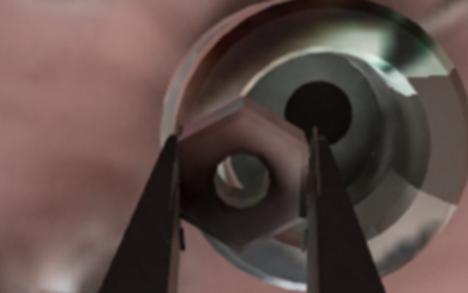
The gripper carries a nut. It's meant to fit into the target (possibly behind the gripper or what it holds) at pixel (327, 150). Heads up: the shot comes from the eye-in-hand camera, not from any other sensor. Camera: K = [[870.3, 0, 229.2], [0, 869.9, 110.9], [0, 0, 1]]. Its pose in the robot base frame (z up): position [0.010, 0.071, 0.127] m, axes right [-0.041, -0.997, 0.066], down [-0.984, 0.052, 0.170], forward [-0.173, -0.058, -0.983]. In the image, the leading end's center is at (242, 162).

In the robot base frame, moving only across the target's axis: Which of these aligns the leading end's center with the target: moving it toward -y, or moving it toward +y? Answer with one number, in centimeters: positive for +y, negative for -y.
-1.1

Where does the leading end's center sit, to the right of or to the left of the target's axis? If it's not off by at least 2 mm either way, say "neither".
left

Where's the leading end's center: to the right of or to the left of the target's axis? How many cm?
left, 1.1 cm

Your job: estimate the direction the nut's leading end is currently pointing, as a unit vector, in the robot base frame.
[-0.01, -0.08, -1.00]

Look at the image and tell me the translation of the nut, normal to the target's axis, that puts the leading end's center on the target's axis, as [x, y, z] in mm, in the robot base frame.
[-0.4, -11.0, 0.0]

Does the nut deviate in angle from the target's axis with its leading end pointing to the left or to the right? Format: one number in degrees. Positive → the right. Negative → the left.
+5

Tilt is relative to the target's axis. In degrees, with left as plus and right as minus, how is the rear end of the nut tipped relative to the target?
+5°

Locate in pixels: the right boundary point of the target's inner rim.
(428, 148)

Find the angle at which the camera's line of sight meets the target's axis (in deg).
16°

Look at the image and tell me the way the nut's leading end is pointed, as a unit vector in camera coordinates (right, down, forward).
[0.02, -0.16, 0.99]

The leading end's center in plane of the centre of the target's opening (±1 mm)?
no

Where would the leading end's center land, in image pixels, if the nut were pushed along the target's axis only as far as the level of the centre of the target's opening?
(238, 152)

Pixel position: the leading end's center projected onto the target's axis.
(335, 159)

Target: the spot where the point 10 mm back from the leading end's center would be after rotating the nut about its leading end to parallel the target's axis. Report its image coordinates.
(249, 183)
